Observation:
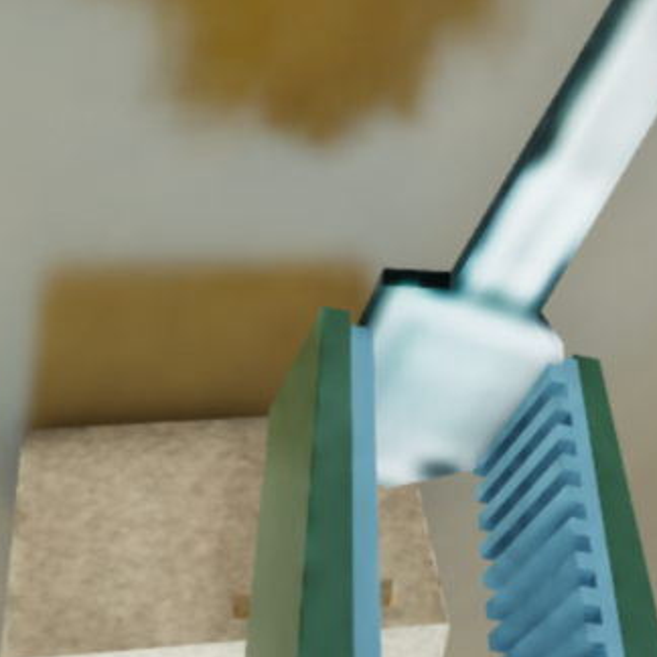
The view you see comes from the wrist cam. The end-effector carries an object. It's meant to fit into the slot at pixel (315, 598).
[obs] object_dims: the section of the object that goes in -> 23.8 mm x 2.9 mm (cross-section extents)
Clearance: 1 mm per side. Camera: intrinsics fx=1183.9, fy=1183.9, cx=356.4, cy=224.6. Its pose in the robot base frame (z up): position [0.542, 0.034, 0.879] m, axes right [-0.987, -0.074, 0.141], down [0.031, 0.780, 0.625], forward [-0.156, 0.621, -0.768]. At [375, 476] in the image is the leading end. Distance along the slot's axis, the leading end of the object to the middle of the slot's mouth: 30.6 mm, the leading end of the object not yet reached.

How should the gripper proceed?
Swing the object's rear end 14° left and 4° away from the camera, pivoting on its leading end. Twist it 12° counterclockwise, as seen from its rear end. Shift the object 0.0068 m left. Then slide it straight in.

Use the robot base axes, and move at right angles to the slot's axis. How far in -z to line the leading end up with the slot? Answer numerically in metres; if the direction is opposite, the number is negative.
0.0014

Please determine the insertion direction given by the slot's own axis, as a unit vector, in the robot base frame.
[0.00, 1.00, 0.00]

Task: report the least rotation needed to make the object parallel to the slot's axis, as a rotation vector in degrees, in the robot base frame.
[7, 0, 13]

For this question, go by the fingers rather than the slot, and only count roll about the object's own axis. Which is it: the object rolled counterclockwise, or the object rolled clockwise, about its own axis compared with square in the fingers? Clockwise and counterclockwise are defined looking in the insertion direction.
Clockwise
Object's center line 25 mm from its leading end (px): [438, 369]
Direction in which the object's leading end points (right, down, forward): [-0.31, 0.68, 0.66]
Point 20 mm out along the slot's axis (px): [322, 518]
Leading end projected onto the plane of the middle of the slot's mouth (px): [358, 602]
